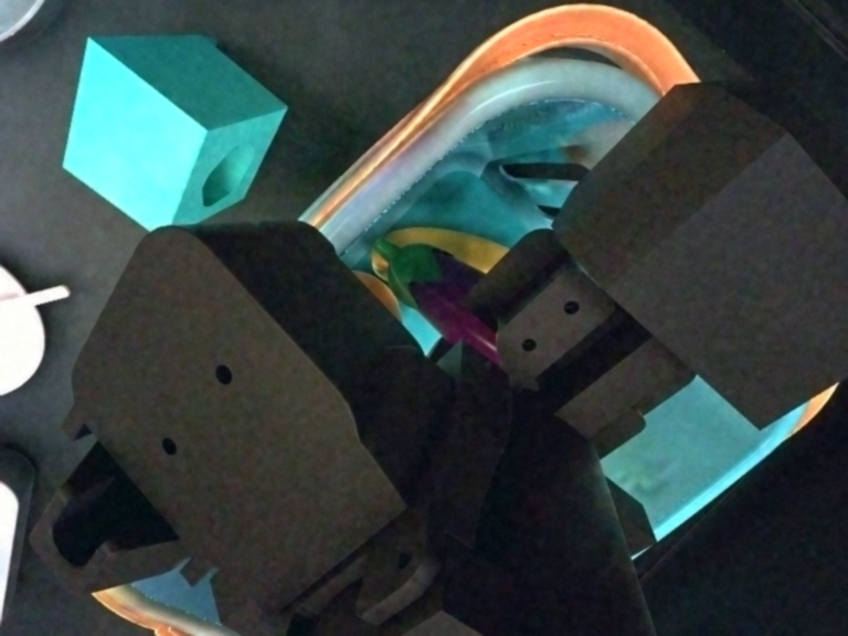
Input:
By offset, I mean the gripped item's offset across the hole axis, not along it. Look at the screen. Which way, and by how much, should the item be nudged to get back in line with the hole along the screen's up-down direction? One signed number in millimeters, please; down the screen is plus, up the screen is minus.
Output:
+14.9 mm

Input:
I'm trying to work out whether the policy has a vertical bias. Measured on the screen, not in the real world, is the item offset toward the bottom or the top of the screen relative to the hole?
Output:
Top

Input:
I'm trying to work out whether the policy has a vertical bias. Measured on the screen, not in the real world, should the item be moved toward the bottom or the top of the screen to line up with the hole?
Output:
Bottom

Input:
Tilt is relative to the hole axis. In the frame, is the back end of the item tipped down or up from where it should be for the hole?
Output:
up

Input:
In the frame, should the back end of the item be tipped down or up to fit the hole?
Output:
down
